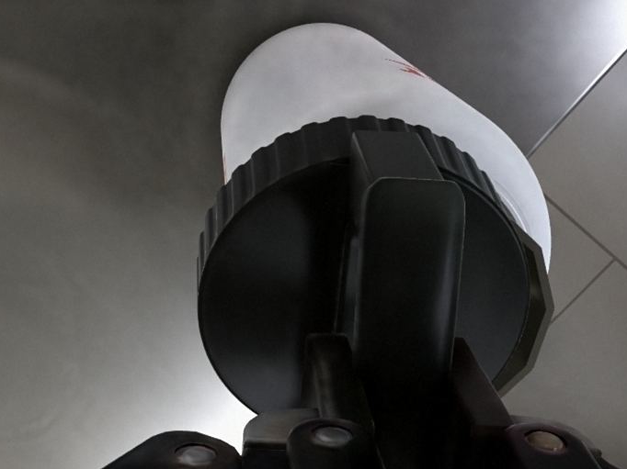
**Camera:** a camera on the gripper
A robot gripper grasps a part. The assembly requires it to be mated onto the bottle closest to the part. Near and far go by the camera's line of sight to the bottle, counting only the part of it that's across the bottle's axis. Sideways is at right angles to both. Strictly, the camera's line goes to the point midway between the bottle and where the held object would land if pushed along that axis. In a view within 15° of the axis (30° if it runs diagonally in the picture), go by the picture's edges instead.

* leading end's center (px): (351, 265)
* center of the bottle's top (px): (423, 319)
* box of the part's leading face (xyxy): [197, 115, 508, 391]
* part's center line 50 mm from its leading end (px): (381, 394)
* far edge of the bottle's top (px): (471, 419)
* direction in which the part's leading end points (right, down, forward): [-0.01, -0.54, 0.84]
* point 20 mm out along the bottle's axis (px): (442, 354)
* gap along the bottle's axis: 8.4 mm
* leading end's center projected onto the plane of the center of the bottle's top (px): (346, 253)
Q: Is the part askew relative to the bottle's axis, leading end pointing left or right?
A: right
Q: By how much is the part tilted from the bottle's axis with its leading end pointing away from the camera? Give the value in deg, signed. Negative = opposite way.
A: -6
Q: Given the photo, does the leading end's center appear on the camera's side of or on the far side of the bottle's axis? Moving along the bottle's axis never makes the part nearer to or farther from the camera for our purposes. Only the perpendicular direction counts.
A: camera's side
